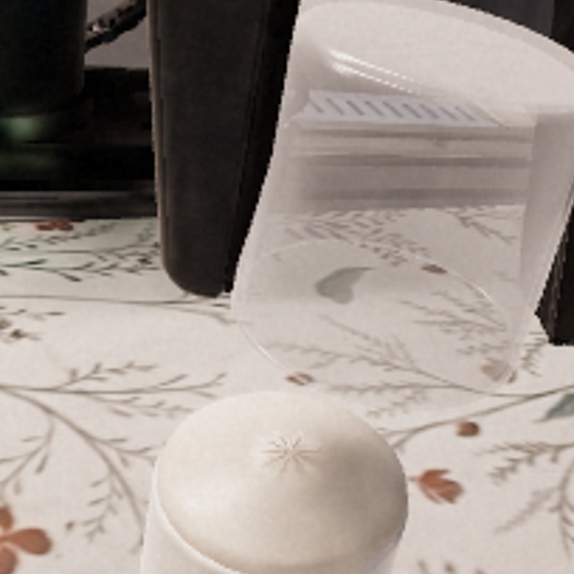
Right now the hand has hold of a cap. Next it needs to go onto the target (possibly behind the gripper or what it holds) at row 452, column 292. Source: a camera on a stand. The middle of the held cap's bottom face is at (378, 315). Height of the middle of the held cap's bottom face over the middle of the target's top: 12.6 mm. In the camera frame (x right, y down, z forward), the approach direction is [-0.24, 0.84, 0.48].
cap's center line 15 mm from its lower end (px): (418, 164)
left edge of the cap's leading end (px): (234, 280)
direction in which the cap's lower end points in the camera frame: [-0.25, 0.83, 0.50]
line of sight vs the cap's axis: 57°
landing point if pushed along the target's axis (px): (350, 423)
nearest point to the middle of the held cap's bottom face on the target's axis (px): (317, 338)

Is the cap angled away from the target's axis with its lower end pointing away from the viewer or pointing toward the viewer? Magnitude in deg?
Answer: 1° away

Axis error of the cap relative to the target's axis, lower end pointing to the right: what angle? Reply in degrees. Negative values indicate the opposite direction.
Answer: 0

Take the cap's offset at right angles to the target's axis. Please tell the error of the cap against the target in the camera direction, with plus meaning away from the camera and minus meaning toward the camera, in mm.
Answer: +5.8 mm

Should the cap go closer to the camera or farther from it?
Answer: Closer

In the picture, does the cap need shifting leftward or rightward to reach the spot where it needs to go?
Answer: It needs shifting leftward.

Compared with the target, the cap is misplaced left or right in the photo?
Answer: Right
